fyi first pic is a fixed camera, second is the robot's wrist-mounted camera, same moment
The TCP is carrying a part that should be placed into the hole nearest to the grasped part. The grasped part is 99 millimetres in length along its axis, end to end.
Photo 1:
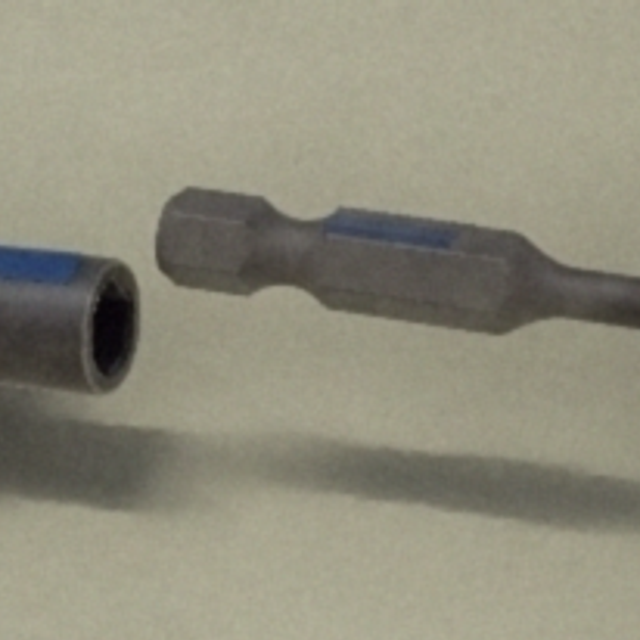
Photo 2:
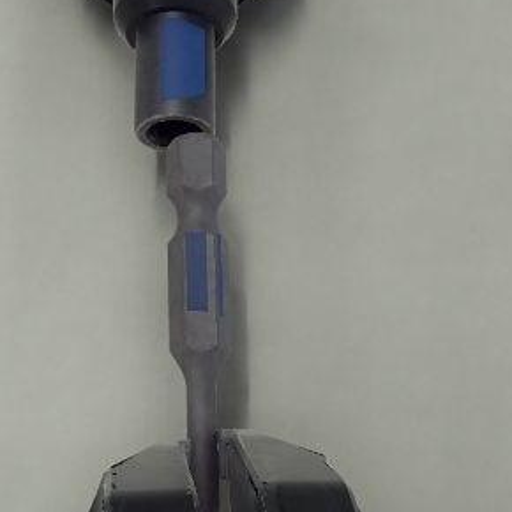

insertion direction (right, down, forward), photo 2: [0.00, -0.96, 0.28]
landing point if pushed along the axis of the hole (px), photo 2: [195, 106]
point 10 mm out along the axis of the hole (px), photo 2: [174, 207]
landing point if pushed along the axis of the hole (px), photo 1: [110, 229]
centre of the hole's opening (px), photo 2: [175, 134]
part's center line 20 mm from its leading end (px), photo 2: [199, 305]
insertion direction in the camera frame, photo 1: [-0.89, -0.18, 0.43]

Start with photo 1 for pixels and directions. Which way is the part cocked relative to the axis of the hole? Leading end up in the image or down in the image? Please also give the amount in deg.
3° up

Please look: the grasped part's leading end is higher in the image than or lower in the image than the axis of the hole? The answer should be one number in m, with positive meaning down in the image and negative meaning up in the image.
-0.0071

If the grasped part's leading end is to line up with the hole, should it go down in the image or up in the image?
down
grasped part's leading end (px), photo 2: [195, 141]

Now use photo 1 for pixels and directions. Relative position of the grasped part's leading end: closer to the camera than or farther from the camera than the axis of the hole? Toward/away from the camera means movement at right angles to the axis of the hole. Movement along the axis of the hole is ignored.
closer
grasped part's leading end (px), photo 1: [168, 234]

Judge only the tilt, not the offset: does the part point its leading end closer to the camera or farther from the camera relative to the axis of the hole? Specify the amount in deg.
4° closer

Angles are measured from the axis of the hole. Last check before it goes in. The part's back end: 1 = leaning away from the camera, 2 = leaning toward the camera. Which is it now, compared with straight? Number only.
1
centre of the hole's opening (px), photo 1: [113, 328]
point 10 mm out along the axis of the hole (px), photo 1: [237, 341]
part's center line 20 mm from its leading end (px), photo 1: [435, 273]
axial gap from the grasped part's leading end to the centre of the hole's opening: 0.0046 m

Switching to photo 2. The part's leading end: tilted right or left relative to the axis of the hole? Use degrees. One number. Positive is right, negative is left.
-1

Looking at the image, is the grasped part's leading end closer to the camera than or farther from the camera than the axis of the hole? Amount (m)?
0.0071 m closer
